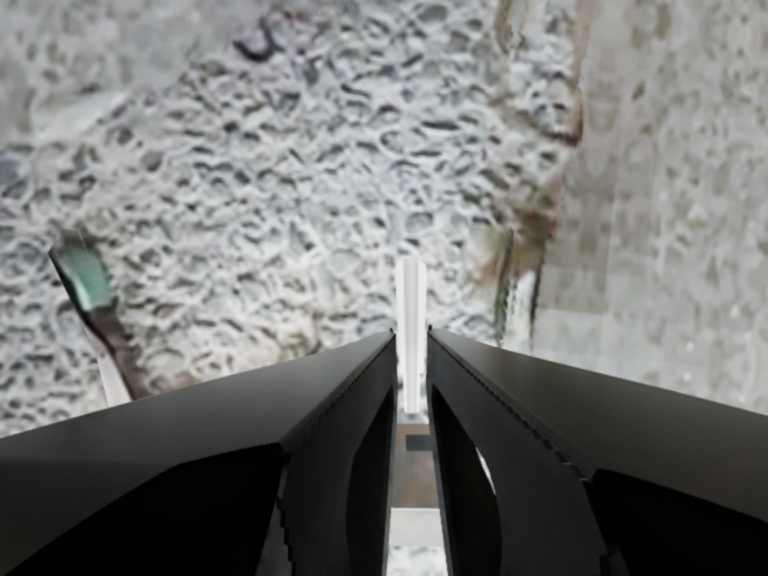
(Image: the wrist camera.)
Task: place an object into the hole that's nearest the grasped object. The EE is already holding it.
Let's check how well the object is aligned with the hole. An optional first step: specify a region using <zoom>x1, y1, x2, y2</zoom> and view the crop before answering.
<zoom>350, 330, 500, 480</zoom>
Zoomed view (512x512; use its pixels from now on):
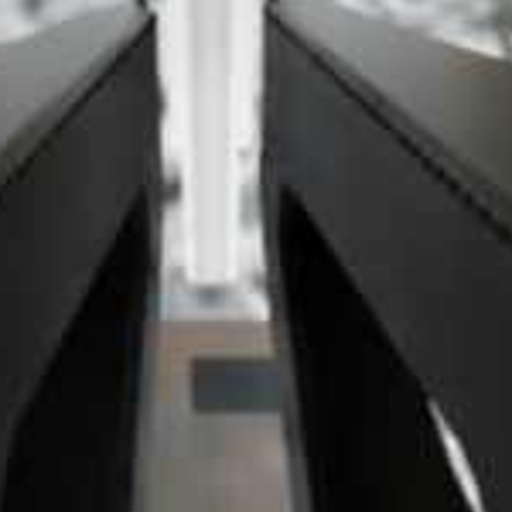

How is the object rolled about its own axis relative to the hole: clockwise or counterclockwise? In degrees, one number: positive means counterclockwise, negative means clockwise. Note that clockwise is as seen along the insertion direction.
0

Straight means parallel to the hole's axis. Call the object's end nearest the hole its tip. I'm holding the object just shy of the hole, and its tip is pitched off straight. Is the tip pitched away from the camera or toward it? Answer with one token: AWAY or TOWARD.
AWAY

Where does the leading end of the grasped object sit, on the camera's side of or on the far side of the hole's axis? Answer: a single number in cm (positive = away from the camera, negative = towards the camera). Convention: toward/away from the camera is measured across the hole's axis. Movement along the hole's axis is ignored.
0.3

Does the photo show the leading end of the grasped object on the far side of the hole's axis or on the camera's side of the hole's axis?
Far side

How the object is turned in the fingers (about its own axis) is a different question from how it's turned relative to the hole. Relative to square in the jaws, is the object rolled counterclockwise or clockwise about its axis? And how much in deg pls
Counterclockwise, 1°

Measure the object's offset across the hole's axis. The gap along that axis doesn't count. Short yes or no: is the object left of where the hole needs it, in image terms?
Yes

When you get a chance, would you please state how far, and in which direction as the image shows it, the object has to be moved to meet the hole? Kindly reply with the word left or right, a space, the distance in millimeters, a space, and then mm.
right 3 mm
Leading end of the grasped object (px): (210, 269)
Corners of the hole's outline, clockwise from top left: (189, 356), (282, 356), (289, 413), (191, 413)
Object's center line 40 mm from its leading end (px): (209, 22)
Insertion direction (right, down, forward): [0.07, 0.83, 0.56]
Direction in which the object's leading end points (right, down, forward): [0.06, 0.80, 0.60]
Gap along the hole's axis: 1.9 cm
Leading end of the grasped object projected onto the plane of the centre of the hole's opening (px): (212, 358)
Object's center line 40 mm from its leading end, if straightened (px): (206, 6)
